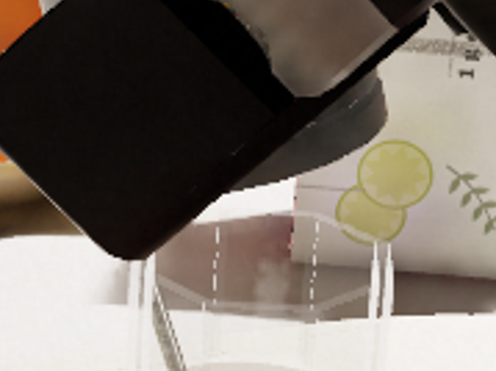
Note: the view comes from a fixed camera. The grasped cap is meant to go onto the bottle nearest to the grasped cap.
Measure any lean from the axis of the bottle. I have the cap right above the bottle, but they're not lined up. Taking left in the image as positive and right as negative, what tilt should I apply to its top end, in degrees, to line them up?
-14.7°

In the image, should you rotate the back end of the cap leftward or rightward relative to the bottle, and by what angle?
Rightward, 14.7°

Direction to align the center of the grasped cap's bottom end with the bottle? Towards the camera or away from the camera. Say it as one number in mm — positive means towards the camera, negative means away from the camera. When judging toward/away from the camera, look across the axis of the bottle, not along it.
11.9

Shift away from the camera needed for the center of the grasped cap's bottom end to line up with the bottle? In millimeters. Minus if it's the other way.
-11.9
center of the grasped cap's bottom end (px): (235, 141)
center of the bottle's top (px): (263, 255)
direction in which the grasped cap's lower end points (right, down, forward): [0.13, 0.93, 0.35]
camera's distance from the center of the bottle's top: 15.2 cm
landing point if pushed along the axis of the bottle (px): (230, 208)
